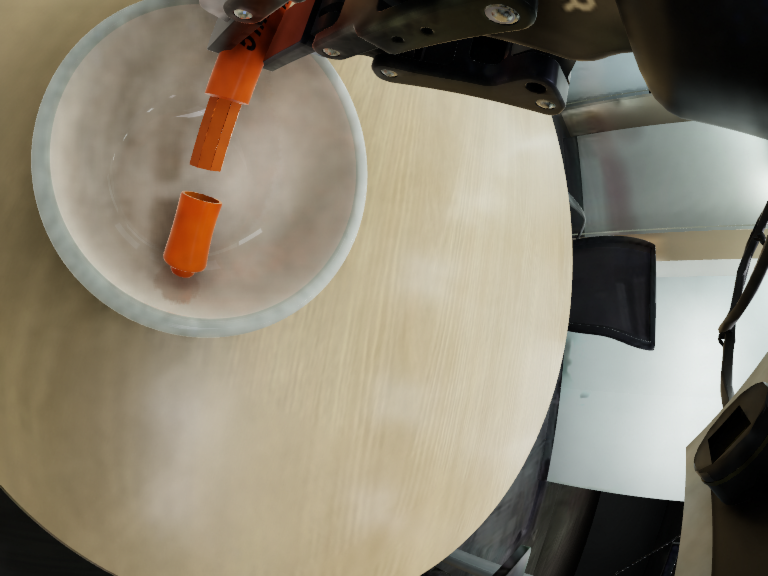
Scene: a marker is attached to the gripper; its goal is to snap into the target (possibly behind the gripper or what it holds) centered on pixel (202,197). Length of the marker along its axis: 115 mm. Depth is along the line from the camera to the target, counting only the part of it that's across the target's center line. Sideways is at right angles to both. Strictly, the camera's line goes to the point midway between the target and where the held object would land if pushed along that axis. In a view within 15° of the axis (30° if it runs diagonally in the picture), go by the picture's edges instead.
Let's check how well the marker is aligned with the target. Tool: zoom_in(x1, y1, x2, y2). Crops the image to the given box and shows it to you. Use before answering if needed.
zoom_in(140, 50, 350, 260)
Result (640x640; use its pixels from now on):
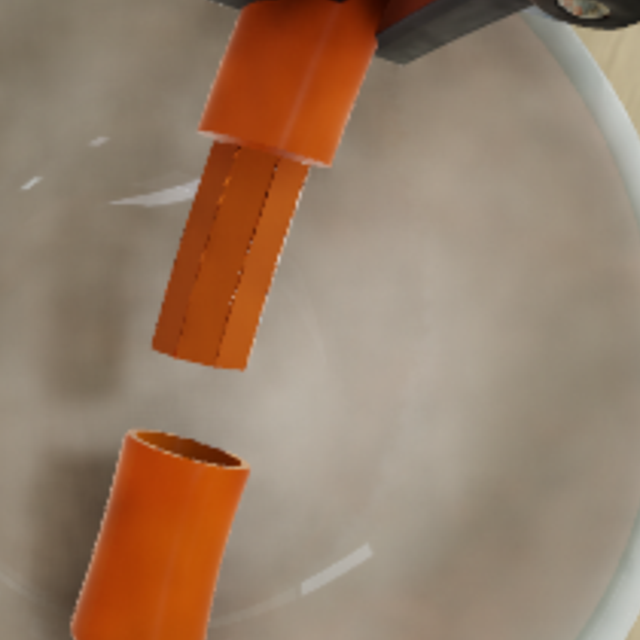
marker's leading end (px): (199, 357)
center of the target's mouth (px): (189, 448)
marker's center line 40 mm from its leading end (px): (300, 51)
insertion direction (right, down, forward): [-0.39, 0.90, 0.22]
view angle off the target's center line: 81°
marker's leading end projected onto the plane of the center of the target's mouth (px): (171, 445)
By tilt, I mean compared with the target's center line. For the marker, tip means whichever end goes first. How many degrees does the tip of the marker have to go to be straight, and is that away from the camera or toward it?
3°, toward the camera
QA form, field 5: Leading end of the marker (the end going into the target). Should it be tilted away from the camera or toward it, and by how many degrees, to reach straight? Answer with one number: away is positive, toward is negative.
-3°
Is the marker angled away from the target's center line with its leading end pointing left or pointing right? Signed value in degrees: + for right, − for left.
4
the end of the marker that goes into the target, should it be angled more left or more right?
left
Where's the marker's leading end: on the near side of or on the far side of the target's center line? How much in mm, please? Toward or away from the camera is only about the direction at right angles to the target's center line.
Unclear from this view: somewhere between 6.0 mm to the near side and 5.0 mm to the far side. A closer look or another angle would help.
